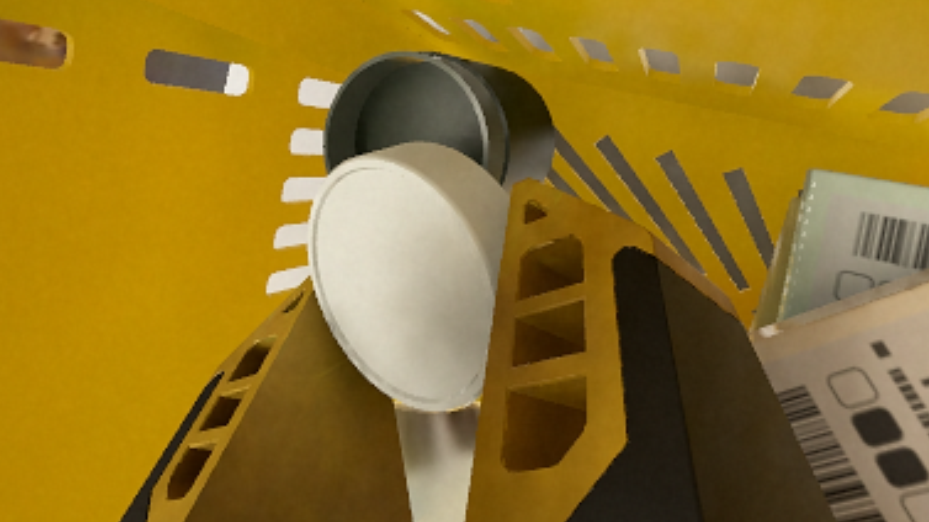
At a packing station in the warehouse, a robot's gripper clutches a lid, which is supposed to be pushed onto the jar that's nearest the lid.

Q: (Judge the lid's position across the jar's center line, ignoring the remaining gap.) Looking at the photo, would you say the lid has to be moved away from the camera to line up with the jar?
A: Yes
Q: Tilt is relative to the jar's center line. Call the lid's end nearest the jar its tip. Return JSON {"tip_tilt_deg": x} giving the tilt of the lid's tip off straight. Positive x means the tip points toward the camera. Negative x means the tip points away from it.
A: {"tip_tilt_deg": 15}
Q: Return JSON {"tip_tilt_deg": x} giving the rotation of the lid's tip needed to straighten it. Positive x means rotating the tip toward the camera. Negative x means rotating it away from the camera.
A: {"tip_tilt_deg": -15}
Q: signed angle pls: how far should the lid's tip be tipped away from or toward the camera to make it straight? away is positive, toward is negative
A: +15°
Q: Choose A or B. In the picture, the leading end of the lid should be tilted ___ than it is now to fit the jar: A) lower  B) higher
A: A
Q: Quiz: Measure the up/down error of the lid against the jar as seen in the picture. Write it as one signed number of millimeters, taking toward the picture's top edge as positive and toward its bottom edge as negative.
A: -28 mm
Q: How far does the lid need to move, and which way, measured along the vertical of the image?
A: 28 mm toward the top
